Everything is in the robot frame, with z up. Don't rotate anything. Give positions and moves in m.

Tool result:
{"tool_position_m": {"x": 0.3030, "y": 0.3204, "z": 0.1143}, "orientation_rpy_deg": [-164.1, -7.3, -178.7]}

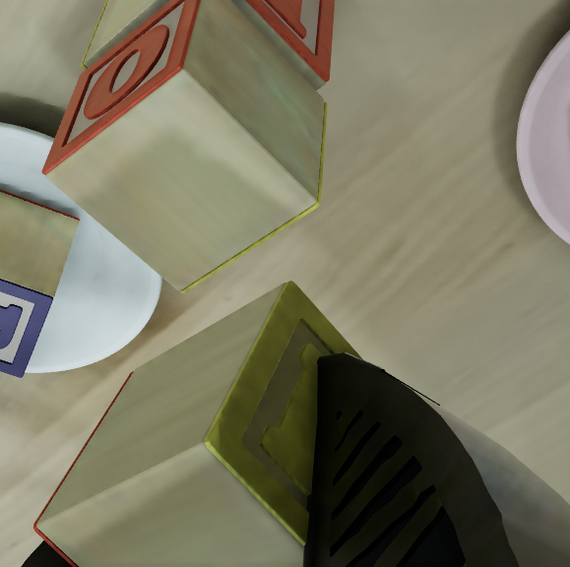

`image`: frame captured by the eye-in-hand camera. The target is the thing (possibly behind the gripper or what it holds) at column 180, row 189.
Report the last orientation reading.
[-164.1, -7.3, -178.7]
